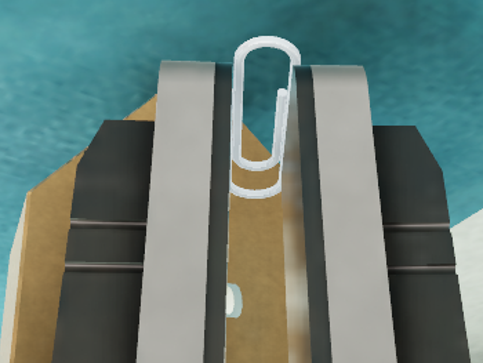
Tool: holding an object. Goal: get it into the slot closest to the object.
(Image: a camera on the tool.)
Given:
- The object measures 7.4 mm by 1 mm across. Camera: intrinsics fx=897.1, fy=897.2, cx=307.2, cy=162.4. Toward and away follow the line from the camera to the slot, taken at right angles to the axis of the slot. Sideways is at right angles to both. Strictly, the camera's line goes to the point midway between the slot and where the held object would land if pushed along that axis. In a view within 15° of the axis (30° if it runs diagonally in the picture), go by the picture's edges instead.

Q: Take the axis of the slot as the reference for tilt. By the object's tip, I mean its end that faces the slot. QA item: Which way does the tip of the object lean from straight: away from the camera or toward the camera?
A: The tip leans 9.3° away from the camera.
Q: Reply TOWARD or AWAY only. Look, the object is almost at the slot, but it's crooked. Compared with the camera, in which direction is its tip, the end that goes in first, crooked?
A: AWAY
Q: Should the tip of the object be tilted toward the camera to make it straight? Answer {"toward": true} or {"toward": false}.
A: {"toward": true}
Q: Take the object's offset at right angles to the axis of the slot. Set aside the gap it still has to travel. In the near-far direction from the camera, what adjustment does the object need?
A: Move it nearer the camera.
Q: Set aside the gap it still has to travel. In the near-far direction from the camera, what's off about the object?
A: It's too far from the camera.
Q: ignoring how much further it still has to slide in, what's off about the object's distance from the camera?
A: it's too far
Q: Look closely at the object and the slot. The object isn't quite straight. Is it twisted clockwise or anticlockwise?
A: clockwise
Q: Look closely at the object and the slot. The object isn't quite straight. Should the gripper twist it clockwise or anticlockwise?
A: anticlockwise
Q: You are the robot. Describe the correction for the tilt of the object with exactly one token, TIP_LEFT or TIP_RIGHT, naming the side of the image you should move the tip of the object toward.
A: TIP_LEFT
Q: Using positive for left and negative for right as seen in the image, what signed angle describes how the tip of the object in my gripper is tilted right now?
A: -14.9°
